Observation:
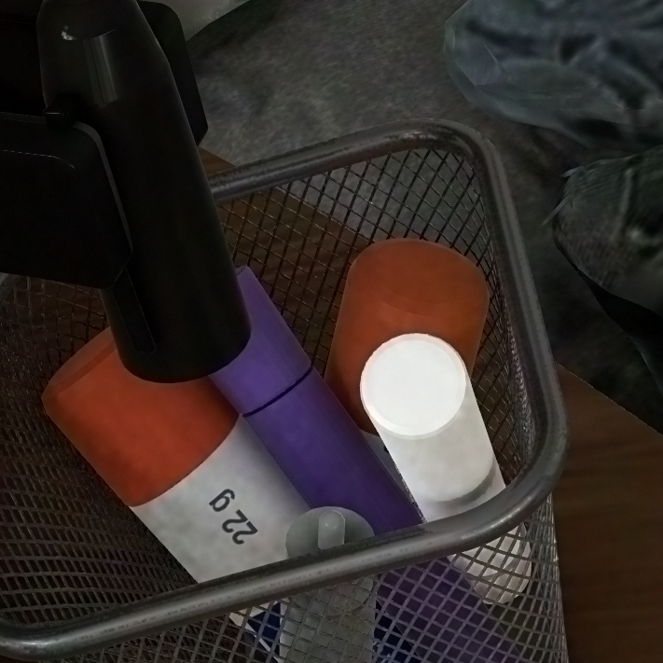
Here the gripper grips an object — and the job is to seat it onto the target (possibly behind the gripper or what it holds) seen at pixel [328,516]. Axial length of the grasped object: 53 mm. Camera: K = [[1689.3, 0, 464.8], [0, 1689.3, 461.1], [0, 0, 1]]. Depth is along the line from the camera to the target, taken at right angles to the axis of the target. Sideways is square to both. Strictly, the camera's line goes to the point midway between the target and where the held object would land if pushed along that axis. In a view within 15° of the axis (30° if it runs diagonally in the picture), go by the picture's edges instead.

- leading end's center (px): [185, 340]
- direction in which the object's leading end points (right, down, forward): [0.13, 0.72, 0.68]
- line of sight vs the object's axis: 53°
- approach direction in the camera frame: [0.25, 0.64, 0.73]
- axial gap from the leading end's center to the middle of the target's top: 4.01 cm
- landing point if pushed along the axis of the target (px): [280, 518]
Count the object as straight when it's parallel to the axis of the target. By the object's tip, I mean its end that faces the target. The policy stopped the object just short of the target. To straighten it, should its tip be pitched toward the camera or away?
Its tip should be pitched away from the camera.
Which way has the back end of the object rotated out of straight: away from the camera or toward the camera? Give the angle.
Away from the camera, 2°
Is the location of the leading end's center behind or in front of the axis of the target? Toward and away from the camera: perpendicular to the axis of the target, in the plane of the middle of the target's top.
behind
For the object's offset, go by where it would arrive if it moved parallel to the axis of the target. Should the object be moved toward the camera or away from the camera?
toward the camera
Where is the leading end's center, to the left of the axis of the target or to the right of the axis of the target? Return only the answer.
left
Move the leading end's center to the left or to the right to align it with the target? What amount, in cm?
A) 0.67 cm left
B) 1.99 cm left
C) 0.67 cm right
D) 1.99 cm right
C
